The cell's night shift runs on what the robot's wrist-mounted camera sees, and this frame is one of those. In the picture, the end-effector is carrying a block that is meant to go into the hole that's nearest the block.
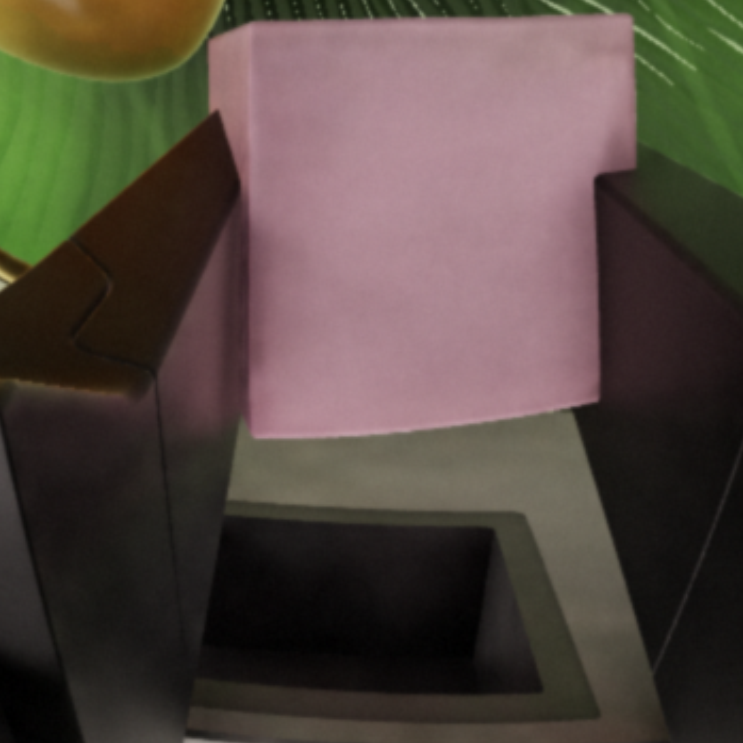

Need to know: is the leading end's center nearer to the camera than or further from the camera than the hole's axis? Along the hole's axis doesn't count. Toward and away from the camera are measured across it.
further
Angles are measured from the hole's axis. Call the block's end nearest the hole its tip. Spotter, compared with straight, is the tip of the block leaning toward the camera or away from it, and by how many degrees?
Toward the camera, 2°
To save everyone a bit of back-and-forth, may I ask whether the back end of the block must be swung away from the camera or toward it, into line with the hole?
Toward
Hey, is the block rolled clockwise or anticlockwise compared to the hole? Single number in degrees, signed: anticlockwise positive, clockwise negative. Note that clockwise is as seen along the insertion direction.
+11
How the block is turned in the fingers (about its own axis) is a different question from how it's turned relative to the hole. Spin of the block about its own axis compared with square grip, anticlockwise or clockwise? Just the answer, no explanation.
anticlockwise
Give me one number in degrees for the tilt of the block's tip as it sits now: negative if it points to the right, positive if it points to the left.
-6°
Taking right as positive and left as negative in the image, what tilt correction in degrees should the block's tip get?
-6°
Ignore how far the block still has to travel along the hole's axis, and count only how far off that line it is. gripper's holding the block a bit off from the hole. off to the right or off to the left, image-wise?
to the right
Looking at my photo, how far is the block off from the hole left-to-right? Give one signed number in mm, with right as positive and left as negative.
+2.8 mm
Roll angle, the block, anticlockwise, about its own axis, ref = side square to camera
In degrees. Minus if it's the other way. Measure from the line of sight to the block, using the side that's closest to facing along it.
+14
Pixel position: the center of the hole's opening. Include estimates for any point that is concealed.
(346, 594)
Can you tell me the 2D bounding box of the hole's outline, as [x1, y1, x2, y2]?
[142, 507, 546, 695]
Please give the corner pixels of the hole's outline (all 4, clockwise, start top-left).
(195, 507), (494, 527), (546, 695), (142, 671)
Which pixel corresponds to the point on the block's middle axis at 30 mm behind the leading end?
(396, 69)
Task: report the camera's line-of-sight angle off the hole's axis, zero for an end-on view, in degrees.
60 degrees
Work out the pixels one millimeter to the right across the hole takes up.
10.0
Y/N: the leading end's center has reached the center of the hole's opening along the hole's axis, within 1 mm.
no
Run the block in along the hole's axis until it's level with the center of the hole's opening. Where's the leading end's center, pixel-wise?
(375, 585)
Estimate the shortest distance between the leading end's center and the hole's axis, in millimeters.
3.7 mm
